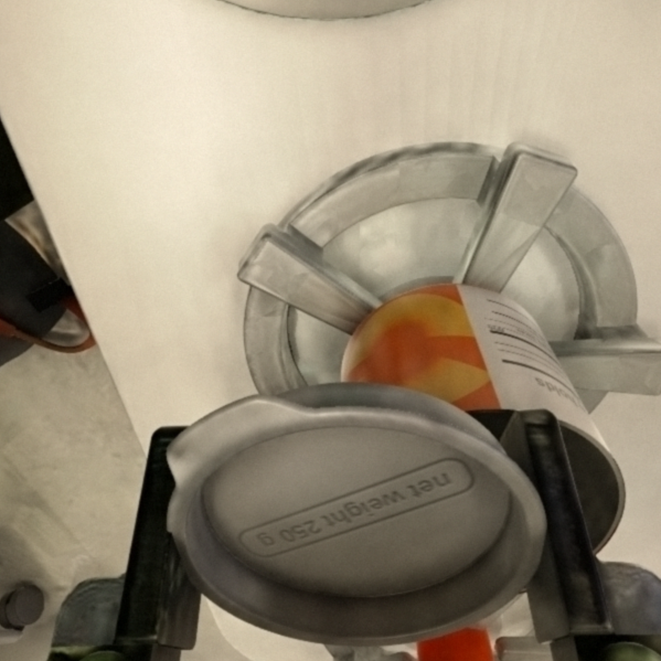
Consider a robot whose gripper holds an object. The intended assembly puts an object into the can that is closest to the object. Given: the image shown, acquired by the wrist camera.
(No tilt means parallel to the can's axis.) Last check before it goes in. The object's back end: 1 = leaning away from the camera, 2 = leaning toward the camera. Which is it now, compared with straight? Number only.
1
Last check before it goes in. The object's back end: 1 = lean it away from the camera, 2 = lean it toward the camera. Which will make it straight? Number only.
2
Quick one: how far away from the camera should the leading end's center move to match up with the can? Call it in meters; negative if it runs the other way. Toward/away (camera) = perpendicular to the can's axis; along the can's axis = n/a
0.0244
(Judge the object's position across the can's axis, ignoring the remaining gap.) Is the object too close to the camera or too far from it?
Too close
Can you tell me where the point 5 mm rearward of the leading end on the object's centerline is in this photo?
(353, 528)
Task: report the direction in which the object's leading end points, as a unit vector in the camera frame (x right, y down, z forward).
[0.04, -0.54, 0.84]
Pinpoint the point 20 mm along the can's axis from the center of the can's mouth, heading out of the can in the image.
(497, 599)
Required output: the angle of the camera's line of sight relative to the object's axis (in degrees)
52°
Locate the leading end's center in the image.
(353, 505)
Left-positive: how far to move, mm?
-25.1 mm
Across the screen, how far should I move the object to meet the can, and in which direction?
25.1 mm to the right
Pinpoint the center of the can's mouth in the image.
(477, 515)
